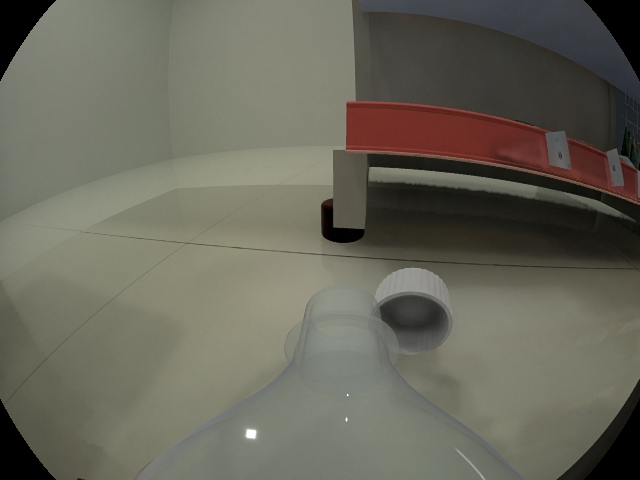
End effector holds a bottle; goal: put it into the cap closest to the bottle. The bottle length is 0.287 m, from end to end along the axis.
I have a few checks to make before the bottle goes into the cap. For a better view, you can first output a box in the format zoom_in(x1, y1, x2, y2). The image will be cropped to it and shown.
zoom_in(170, 150, 500, 480)
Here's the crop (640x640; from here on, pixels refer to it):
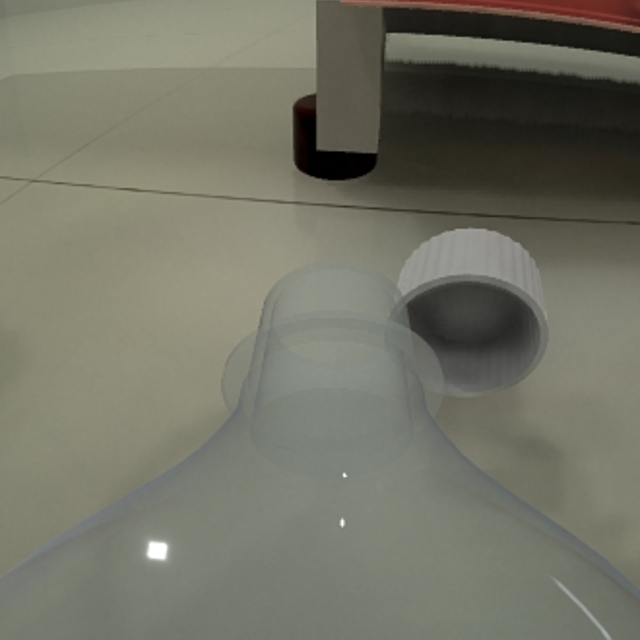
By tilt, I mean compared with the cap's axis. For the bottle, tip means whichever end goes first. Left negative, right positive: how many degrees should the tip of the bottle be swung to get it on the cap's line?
15°
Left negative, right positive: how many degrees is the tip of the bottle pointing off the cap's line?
-15°
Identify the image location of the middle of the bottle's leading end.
[334, 320]
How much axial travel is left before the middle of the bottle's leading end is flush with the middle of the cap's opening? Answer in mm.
5 mm
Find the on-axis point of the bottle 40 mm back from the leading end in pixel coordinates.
[326, 539]
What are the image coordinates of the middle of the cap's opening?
[465, 342]
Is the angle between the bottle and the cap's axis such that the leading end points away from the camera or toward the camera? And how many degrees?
away, 2°
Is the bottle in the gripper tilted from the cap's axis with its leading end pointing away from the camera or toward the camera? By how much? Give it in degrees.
away, 2°
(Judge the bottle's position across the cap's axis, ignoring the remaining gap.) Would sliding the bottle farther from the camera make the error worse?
No
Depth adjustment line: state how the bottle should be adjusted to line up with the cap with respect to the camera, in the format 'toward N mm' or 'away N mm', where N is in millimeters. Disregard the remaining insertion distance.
away 3 mm
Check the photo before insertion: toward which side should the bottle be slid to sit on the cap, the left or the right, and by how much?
The right, 23 mm
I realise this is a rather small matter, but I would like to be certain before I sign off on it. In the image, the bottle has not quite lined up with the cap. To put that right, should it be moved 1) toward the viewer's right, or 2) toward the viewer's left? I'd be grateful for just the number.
1
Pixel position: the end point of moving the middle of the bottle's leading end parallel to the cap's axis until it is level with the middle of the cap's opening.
[342, 303]
